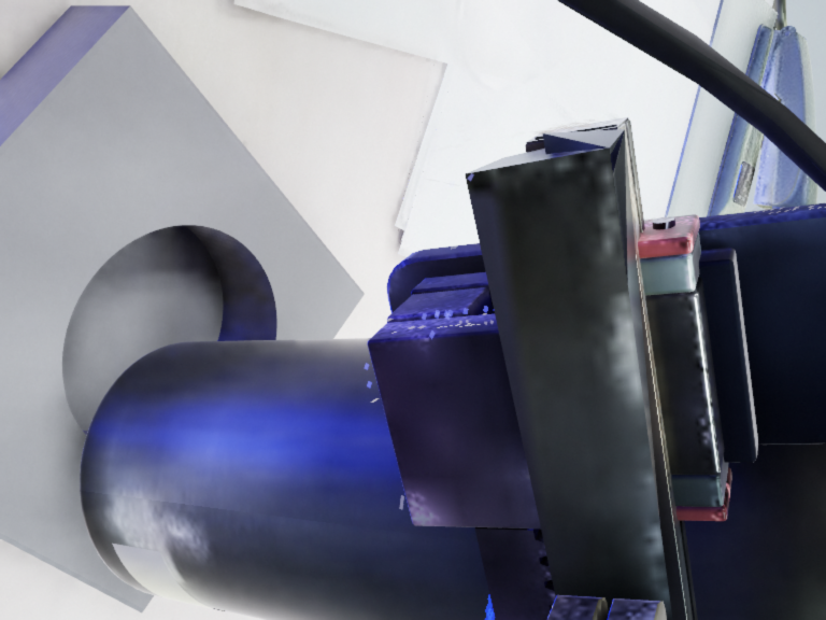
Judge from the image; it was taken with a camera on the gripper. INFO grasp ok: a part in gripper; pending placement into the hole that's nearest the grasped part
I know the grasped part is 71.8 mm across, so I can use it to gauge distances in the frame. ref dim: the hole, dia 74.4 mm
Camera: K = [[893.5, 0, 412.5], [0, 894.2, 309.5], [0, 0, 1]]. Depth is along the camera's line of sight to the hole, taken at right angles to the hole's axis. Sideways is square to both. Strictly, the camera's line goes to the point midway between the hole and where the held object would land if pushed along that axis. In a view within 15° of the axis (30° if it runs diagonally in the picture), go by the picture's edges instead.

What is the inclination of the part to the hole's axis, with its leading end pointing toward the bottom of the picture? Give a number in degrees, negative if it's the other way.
17
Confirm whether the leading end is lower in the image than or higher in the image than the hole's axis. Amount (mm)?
30 mm lower
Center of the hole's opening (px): [179, 346]
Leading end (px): [181, 465]
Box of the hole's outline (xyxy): [62, 226, 277, 462]
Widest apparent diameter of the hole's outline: 249 px
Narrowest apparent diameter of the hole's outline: 201 px
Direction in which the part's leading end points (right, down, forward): [-0.82, 0.03, 0.56]
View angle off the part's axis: 42 degrees
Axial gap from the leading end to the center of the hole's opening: 19 mm
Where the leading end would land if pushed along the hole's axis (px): [147, 444]
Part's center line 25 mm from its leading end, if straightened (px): [232, 496]
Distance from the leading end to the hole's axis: 31 mm
